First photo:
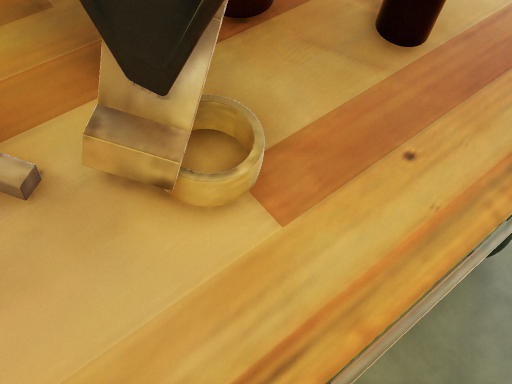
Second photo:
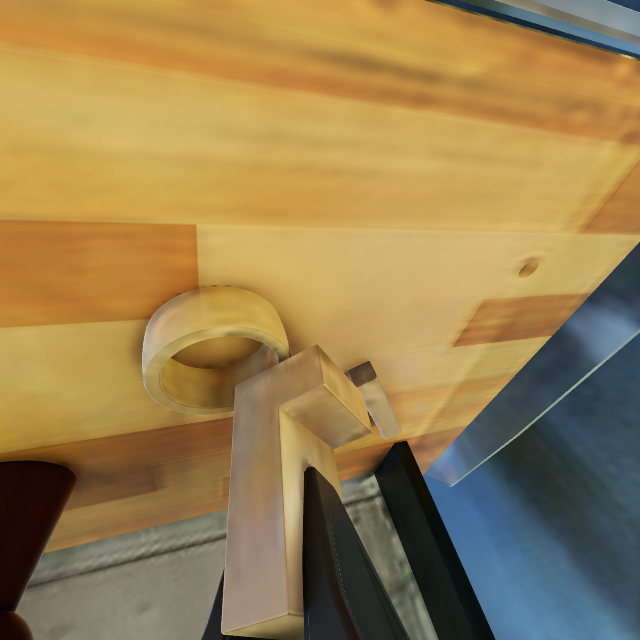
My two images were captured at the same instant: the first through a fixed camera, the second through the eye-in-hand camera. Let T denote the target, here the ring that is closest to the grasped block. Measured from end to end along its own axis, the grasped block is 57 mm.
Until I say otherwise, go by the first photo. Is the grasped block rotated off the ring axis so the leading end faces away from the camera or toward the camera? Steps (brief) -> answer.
Leading end at (139, 146)
20 mm back along its center line: (146, 104)
If it were straight, that would be at (134, 105)
The difference has a component of 2.3 px away from the camera
At about 2.45 px/mm, that's 2.3 / 2.45 = 0.9 mm
Its rear end leans asin(0.9 / 20) = 3° that way, so its leading end points toward the camera
Answer: Toward

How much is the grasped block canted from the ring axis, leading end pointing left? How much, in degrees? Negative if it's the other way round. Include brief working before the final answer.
Leading end at (139, 146)
20 mm back along its center line: (146, 104)
If it were straight, that would be at (134, 105)
The difference has a component of 12.4 px right
At about 3.37 px/mm, that's 12.4 / 3.37 = 3.7 mm
Its rear end leans asin(3.7 / 20) = 11° that way, so its leading end points left
Answer: 11

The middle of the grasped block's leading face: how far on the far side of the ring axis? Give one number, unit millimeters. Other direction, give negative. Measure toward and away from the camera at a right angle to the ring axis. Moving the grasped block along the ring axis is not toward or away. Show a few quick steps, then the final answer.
The first photo: leading end at (139, 146), ring at (208, 135)
The second photo: leading end at (301, 389), ring at (222, 376)
Let g be the gap along the axis, d the offset away from the first photo's camera, and s the offset to the right in the first photo
s ≈ -23.6 mm
In the first photo it looks -5.3 mm out along the axis: 0.64 g + 0.77 d + 0.08 s = -5.3
In the second photo it looks 23.1 mm across the axis (right is positive): -0.63 d - 0.78 s = 23.1
Solving: g = 3.6 mm, d = -7.4 mm
Answer: -7.4
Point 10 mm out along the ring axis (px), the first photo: (209, 116)
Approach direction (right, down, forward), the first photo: [-0.11, 0.55, 0.83]
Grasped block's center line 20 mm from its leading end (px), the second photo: (308, 448)
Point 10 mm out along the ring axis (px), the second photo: (226, 406)
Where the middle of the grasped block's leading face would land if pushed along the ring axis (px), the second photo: (298, 379)
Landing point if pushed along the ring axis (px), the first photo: (140, 153)

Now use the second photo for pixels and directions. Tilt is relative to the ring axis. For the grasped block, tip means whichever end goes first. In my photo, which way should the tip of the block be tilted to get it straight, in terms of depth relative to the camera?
Toward the camera

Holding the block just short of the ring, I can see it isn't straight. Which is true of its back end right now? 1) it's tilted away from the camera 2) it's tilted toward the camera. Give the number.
2

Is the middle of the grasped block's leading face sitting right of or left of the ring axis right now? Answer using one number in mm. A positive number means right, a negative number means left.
21.8
